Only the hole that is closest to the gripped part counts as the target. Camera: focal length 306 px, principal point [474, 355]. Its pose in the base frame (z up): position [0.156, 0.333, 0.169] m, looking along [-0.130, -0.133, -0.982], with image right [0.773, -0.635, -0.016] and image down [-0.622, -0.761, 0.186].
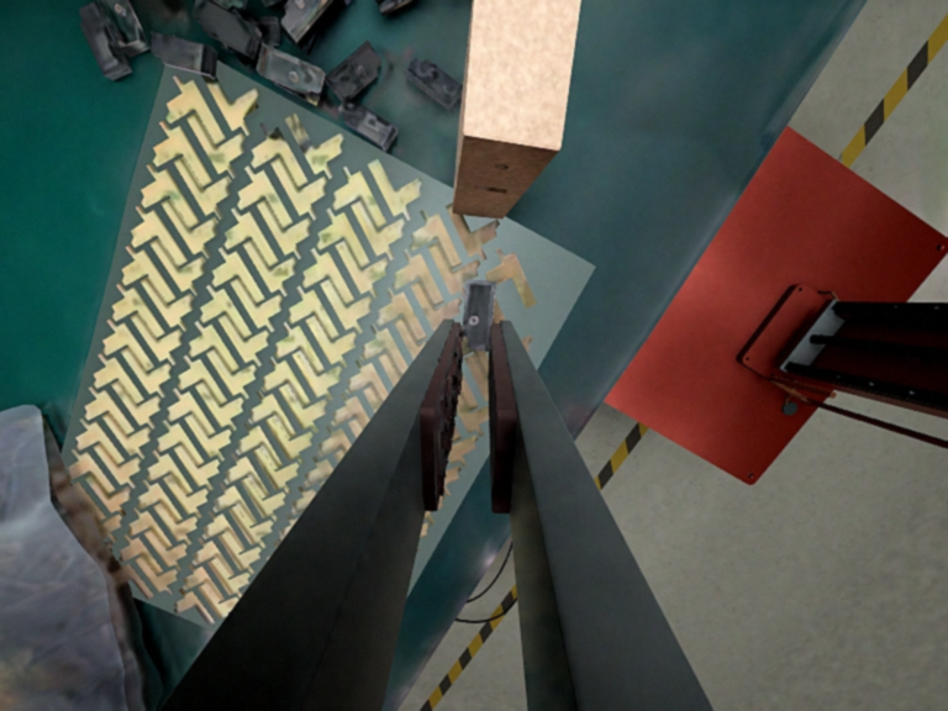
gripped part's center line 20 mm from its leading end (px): [475, 346]
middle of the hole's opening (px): [490, 189]

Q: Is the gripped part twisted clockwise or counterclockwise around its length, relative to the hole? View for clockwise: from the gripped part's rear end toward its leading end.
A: counterclockwise

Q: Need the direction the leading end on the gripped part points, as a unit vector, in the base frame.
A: [0.70, 0.71, -0.01]
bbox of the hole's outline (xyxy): [473, 185, 507, 193]
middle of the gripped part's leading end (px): [481, 280]

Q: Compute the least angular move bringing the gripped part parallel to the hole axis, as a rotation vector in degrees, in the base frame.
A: [0, 0, -1]
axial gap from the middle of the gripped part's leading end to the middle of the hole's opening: 26.0 mm
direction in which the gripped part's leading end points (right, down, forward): [0.09, -0.98, -0.18]

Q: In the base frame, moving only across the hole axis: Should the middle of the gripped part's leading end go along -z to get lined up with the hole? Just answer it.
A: yes

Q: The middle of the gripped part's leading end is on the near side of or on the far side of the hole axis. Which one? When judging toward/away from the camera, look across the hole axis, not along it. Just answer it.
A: near side

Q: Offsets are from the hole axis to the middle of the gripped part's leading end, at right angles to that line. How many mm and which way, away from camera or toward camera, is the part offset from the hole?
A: 3.1 mm toward the camera.

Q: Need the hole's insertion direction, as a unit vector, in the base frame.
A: [0.71, 0.71, 0.00]
